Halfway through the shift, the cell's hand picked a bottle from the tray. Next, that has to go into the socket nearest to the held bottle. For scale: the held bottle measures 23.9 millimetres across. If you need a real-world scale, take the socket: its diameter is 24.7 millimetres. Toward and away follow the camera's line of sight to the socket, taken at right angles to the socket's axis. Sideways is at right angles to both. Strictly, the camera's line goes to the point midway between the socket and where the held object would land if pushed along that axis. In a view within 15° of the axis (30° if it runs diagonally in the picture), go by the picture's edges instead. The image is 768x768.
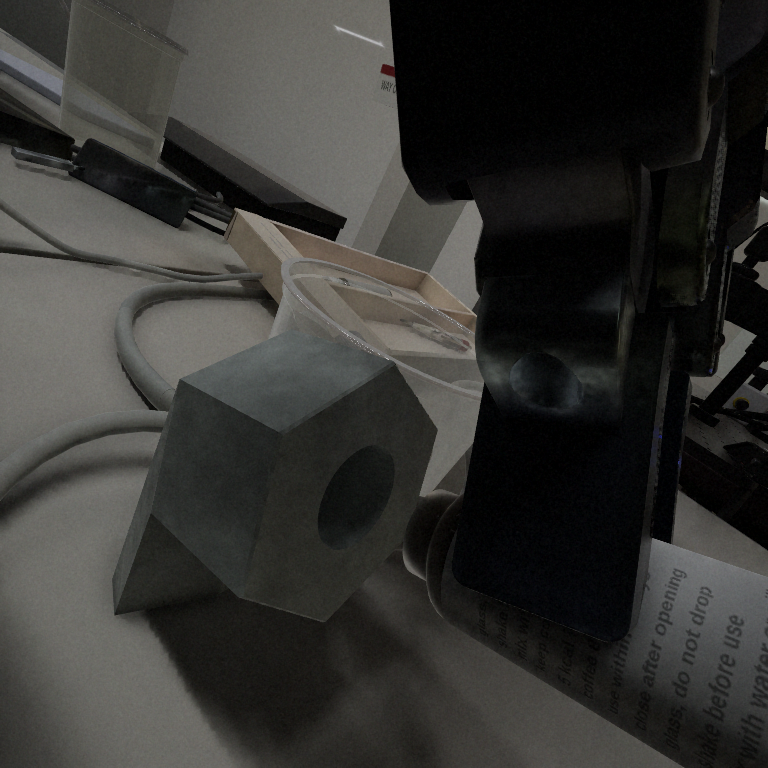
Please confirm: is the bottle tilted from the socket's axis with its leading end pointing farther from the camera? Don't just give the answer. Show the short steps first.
If it were straight, the bottle would be seen about 66° from end-on
It's seen about 60° from end-on
Its back end leans 66 - 60 = 6° closer to the camera, so its leading end points farther from the camera
So: yes
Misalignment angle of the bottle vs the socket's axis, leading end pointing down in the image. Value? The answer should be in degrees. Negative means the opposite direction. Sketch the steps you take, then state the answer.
Leading end at (430, 531)
30 mm back along its center line: (601, 610)
If it were straight, that would be at (599, 627)
The difference has a component of 14.5 px up in the image
At about 7.21 px/mm, that's 14.5 / 7.21 = 2.0 mm
Its back end leans asin(2.0 / 30) = 4° that way, so its leading end points down in the image
So: +4
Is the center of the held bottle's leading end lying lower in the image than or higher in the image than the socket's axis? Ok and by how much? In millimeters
higher, 1.1 mm
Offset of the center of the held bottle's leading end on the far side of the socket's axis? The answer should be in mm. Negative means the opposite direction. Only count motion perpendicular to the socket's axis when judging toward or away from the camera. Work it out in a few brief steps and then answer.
Leading end at (430, 531), socket at (359, 497)
Gap along the axis ≈ 21.3 mm
Pushed straight in, it lands at (348, 484)
Its miss has a component of 16.0 px closer to the camera
Scale that way ≈ 2.57 px/mm
Offset = 16.0 / 2.57 = 6.2 mm
So: -6.2
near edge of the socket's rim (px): (330, 481)
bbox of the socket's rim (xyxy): [317, 445, 394, 549]
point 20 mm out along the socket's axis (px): (433, 540)
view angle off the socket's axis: 57°
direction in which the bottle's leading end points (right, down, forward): [-0.73, -0.16, 0.66]
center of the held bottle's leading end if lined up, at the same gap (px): (439, 543)
